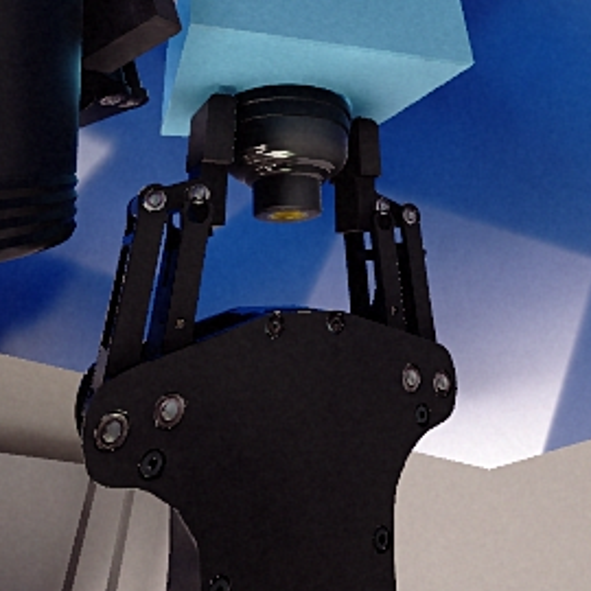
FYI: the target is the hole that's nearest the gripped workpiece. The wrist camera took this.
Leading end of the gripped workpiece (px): [284, 114]
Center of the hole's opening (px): [283, 112]
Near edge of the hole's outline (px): [282, 84]
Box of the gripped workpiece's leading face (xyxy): [216, 82, 350, 138]
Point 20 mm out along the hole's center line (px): [285, 174]
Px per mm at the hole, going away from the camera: 1.1
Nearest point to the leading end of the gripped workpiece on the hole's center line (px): [283, 117]
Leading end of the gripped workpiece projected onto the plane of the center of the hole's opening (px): [283, 109]
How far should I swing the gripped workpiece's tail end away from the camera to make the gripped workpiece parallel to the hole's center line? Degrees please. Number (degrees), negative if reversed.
+5
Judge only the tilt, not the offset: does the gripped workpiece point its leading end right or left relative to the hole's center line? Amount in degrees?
0°
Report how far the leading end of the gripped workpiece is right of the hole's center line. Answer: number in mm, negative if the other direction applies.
0
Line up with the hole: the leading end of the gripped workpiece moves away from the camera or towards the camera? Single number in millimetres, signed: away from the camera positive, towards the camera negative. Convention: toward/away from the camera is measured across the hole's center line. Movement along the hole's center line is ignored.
+3
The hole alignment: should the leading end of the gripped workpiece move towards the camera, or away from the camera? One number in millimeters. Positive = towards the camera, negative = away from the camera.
-3
